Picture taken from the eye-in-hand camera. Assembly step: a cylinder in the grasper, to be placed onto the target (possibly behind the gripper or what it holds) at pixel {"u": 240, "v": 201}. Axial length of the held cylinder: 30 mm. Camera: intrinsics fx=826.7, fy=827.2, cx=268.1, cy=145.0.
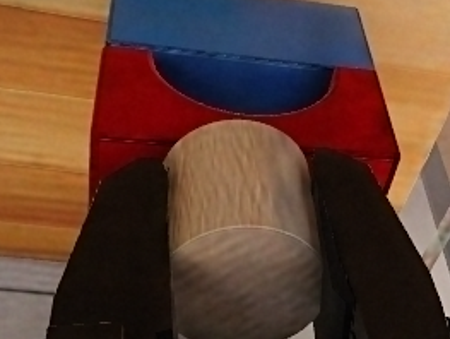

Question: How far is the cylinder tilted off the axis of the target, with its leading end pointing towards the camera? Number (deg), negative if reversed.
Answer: -5
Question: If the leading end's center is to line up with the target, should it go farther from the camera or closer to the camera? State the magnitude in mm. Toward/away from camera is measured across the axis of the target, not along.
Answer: Farther, 10 mm
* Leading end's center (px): (234, 179)
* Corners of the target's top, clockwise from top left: (89, 134), (403, 157), (368, 256), (86, 242)
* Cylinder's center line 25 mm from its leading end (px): (241, 273)
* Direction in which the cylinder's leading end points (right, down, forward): [-0.08, -0.59, 0.81]
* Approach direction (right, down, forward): [-0.07, -0.66, 0.75]
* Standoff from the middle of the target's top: 4 mm
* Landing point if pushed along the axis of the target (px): (233, 164)
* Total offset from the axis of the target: 10 mm
